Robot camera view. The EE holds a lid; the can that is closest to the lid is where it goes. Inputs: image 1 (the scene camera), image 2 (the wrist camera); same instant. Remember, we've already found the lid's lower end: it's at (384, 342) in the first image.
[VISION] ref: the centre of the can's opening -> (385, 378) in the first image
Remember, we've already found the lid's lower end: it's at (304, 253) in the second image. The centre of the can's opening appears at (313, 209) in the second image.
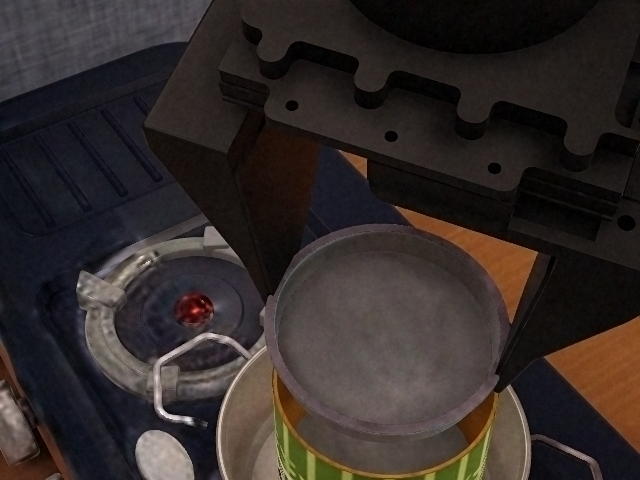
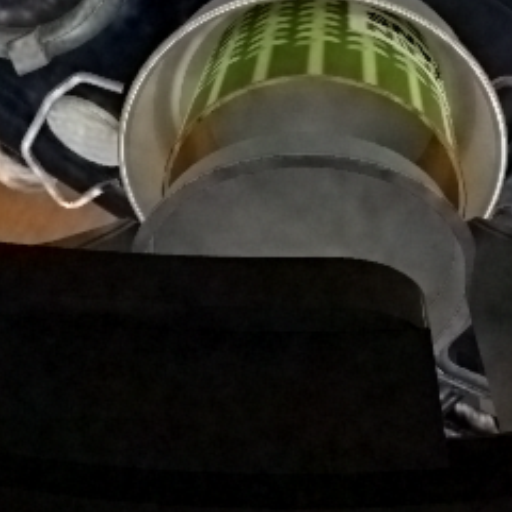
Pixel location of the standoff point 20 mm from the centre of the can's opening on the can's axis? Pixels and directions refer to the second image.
(309, 266)
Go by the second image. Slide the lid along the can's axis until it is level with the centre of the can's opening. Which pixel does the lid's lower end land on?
(307, 209)
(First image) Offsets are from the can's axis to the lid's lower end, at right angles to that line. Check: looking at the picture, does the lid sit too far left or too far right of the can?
Too far left
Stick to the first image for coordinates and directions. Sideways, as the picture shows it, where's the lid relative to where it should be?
Too far left
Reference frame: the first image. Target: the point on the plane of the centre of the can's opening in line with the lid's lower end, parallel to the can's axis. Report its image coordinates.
(381, 377)
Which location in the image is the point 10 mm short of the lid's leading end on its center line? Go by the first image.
(387, 323)
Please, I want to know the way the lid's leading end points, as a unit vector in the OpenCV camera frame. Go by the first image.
[-0.02, 0.59, 0.80]
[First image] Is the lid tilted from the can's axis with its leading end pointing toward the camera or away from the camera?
Away
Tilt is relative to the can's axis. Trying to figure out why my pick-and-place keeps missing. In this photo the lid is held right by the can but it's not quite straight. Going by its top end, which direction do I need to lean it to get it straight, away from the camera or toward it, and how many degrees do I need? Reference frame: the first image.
Away from the camera, 6°
